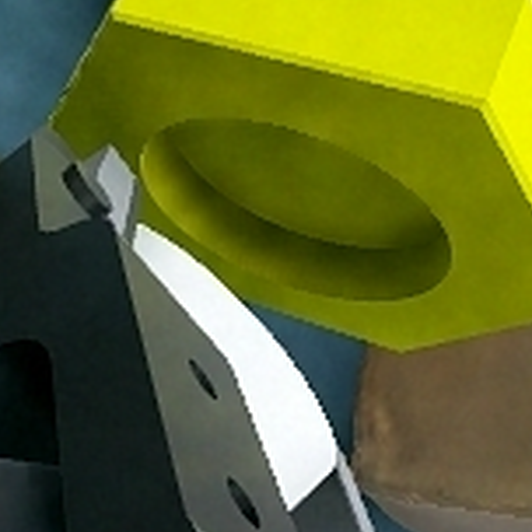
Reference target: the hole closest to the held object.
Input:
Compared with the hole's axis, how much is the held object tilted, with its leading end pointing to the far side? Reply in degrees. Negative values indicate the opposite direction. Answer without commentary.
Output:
1
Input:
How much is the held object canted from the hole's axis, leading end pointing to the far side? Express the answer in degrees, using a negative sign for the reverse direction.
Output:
1
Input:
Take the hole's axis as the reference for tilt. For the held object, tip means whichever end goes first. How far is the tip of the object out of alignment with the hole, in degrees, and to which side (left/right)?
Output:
23 degrees, right
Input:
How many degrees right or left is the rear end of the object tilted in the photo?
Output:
23° left.
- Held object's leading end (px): [209, 349]
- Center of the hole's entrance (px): [287, 220]
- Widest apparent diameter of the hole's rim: 329 px
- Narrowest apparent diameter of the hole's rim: 149 px
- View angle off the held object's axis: 74 degrees
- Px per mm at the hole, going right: 7.7
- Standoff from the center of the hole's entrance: 21 mm
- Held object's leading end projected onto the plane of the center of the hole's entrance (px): [270, 210]
